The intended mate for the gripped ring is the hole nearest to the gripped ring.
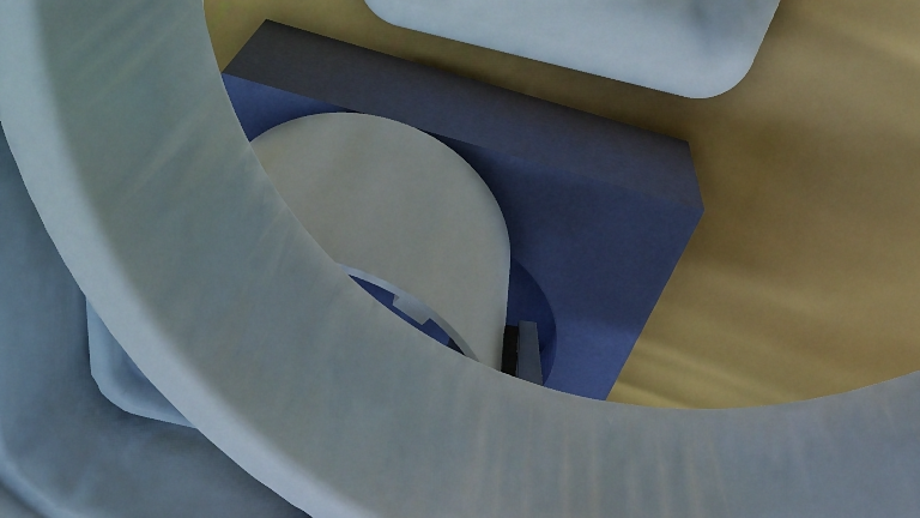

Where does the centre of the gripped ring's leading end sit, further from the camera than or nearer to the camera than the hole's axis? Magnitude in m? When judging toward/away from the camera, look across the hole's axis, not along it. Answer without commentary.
0.0273 m nearer
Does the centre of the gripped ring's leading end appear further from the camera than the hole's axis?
No
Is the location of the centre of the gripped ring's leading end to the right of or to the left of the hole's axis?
Left
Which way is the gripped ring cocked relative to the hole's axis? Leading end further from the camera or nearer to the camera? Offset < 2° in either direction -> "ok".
ok
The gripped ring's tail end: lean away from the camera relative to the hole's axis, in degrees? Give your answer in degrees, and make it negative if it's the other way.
-1
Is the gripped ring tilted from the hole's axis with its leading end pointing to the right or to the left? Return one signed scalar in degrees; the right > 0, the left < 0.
-1
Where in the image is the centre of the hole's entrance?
[413, 337]
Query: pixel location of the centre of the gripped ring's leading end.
[359, 251]
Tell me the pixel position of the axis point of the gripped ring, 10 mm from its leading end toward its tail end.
[352, 272]
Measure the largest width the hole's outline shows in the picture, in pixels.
286
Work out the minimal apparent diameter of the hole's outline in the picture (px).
214
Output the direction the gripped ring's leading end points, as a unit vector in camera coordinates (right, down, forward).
[0.09, -0.56, 0.82]
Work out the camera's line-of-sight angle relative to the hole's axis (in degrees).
42
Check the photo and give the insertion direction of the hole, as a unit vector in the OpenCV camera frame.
[0.11, -0.58, 0.81]
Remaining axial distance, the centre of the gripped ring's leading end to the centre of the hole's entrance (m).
0.0027 m
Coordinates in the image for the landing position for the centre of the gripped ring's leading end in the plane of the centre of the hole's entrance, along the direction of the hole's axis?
[361, 246]
